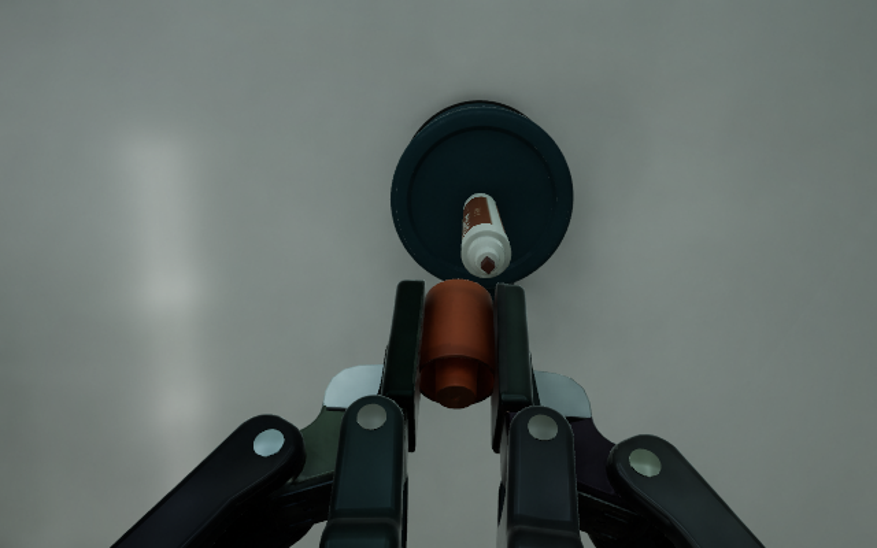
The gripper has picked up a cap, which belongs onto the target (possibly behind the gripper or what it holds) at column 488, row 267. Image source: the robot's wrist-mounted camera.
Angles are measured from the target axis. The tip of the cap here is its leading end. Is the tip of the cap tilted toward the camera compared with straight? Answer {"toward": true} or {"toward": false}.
{"toward": true}
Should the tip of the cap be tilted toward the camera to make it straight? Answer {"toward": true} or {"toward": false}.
{"toward": false}
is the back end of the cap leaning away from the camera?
yes
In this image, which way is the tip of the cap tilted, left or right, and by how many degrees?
Right, 2 degrees
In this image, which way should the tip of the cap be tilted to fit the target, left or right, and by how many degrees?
Left, 2 degrees
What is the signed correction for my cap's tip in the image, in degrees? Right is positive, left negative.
-2°
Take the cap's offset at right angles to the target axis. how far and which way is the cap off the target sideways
9.2 mm left
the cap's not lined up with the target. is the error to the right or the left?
to the left
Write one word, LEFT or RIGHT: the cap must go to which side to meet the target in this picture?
RIGHT
